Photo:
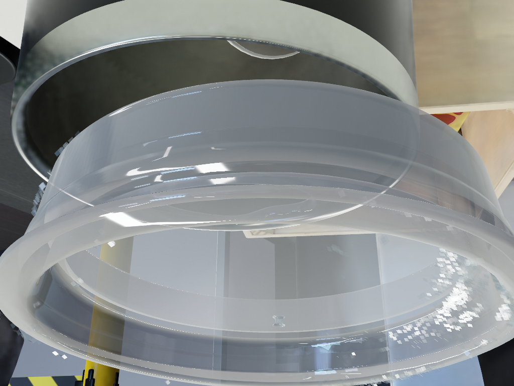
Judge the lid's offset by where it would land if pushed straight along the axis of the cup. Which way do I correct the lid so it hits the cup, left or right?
left
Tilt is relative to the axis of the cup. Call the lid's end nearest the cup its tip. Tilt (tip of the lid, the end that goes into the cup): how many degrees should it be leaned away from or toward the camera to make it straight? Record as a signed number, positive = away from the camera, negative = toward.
-8°
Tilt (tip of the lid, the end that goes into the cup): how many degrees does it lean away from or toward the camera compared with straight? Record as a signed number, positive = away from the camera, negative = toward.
8°
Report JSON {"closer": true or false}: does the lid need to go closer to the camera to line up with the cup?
{"closer": false}
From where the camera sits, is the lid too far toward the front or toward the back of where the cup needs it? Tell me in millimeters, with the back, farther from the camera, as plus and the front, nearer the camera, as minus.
-10.9 mm
